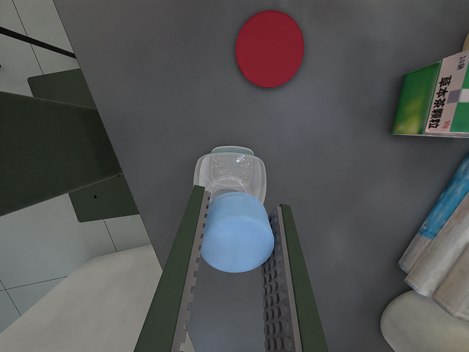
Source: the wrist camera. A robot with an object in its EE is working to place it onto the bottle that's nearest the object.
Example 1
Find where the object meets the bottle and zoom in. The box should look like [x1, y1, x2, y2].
[160, 120, 300, 260]
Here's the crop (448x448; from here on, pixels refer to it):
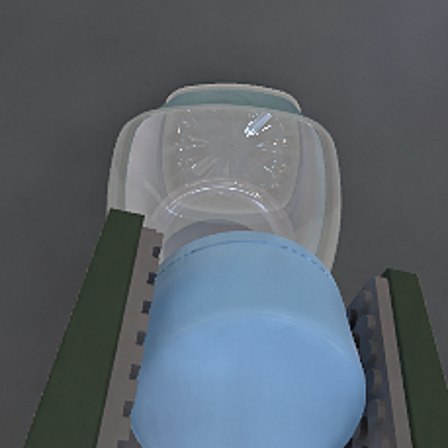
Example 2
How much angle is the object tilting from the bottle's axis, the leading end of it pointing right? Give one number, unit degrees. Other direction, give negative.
-4
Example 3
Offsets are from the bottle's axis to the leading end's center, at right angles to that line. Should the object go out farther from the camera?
Yes
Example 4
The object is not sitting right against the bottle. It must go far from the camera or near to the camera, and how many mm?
Far from the camera, by 3 mm.
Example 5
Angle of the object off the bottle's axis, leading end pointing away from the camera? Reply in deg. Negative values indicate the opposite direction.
-13
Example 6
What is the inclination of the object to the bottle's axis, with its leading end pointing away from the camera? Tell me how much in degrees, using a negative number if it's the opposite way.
-13
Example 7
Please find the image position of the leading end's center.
[240, 317]
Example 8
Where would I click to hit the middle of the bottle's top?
[219, 252]
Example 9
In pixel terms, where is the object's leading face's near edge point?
[248, 229]
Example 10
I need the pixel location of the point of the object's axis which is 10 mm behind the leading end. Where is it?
[243, 362]
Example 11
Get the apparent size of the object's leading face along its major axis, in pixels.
203
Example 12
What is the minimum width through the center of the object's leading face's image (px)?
164
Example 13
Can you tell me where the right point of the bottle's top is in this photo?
[297, 257]
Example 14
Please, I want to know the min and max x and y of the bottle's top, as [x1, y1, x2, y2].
[143, 178, 295, 322]
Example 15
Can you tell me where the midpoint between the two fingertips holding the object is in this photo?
[247, 302]
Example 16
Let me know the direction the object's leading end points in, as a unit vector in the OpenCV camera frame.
[-0.05, -0.43, 0.90]
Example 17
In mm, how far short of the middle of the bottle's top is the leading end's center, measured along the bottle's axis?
38 mm
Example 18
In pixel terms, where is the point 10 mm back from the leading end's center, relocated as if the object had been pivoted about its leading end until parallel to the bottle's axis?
[239, 348]
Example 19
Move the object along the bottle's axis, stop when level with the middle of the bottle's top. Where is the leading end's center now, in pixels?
[240, 240]
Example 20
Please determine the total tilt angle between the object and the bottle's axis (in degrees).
13
